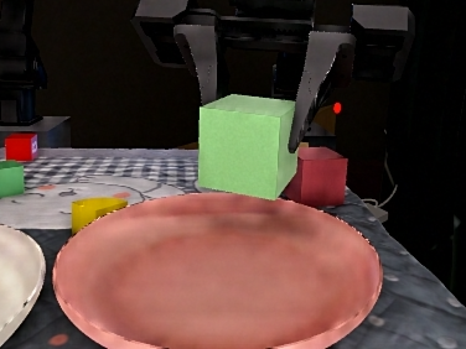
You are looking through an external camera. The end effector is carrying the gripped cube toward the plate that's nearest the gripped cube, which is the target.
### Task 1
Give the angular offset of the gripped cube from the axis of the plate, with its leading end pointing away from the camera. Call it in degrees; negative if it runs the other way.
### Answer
+3.9

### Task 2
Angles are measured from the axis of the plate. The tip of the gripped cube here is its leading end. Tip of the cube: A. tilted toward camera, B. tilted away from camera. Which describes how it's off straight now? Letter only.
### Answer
B

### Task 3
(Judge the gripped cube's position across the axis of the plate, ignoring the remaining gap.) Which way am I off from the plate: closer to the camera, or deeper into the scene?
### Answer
Deeper into the scene.

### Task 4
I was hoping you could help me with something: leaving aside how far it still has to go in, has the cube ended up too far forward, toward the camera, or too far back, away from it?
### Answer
back

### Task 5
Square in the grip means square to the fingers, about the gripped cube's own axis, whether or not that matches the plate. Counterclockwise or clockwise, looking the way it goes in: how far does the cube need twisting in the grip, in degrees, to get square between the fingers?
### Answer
counterclockwise, 8.8 degrees

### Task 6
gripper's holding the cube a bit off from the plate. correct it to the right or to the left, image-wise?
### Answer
to the left

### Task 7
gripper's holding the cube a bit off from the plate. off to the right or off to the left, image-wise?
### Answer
to the right

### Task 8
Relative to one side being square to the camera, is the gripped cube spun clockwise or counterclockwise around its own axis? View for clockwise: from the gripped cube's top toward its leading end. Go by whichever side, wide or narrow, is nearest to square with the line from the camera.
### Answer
Clockwise
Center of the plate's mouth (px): [224, 245]
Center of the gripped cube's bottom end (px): [249, 179]
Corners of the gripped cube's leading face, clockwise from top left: [197, 186], [229, 161], [296, 172], [275, 201]
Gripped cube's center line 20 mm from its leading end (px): [251, 149]

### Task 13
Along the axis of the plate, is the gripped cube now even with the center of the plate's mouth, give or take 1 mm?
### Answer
No
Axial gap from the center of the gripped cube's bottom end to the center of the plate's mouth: 42 mm
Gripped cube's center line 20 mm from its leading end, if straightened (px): [251, 149]
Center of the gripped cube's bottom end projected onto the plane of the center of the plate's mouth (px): [246, 240]
